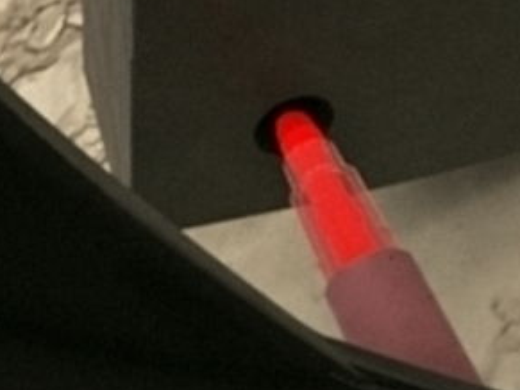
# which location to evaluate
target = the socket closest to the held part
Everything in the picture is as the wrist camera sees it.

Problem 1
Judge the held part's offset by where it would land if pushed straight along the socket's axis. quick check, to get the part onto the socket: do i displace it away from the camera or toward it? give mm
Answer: away from the camera, 6.3 mm
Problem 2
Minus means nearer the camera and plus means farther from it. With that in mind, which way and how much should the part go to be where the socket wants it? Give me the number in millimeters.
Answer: +6.3 mm
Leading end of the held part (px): (288, 114)
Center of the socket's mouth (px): (294, 126)
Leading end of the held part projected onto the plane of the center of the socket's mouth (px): (281, 99)
